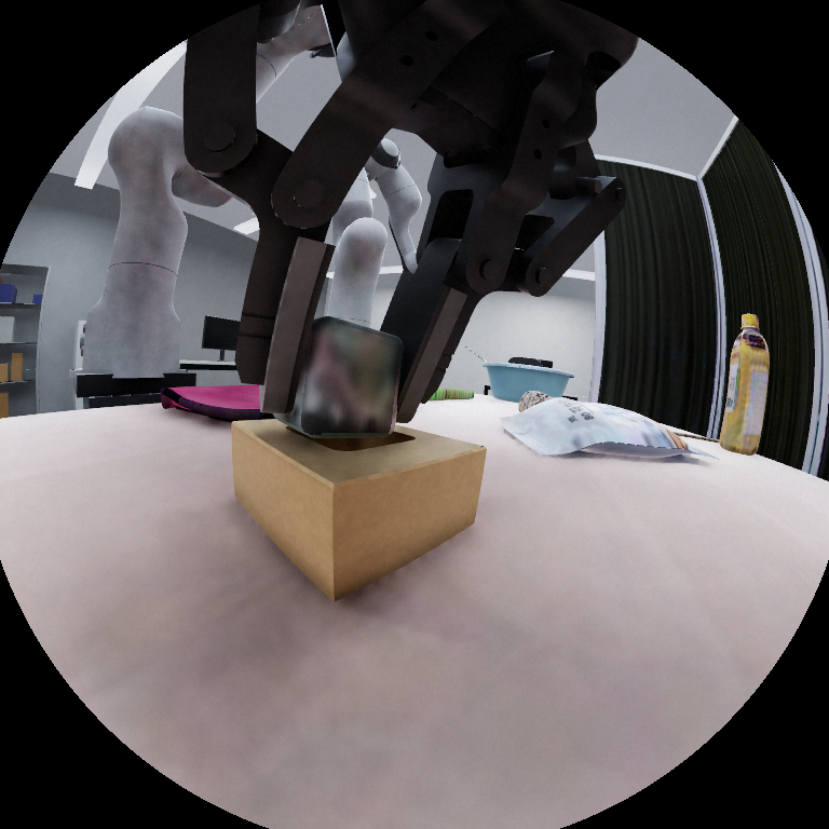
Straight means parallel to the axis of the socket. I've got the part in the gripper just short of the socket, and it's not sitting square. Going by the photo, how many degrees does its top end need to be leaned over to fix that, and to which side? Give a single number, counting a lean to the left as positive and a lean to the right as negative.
3°
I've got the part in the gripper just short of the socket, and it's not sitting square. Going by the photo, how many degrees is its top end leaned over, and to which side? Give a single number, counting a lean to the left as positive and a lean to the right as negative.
-3°
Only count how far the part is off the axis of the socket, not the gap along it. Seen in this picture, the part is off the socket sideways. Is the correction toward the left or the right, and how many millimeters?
Toward the right, 5.1 mm
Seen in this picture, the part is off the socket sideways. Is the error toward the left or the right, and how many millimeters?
Toward the left, 5.1 mm
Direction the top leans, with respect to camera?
Away from the camera.
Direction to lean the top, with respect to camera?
Toward the camera.
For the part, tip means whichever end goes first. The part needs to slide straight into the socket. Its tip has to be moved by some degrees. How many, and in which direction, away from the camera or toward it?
3 degrees, away from the camera.
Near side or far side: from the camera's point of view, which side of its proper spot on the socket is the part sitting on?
Near side
